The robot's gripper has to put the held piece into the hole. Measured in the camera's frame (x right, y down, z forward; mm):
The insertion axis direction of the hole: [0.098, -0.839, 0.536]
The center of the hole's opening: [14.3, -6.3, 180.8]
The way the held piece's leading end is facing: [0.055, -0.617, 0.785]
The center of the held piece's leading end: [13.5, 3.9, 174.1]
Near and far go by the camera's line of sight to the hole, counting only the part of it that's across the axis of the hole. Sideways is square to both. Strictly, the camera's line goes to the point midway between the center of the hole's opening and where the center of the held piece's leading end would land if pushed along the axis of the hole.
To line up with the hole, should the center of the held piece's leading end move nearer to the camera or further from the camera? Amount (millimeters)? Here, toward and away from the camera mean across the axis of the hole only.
further, 0.1 mm
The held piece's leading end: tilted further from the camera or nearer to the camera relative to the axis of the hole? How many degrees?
further, 19 degrees
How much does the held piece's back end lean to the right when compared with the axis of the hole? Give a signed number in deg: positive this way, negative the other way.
+3
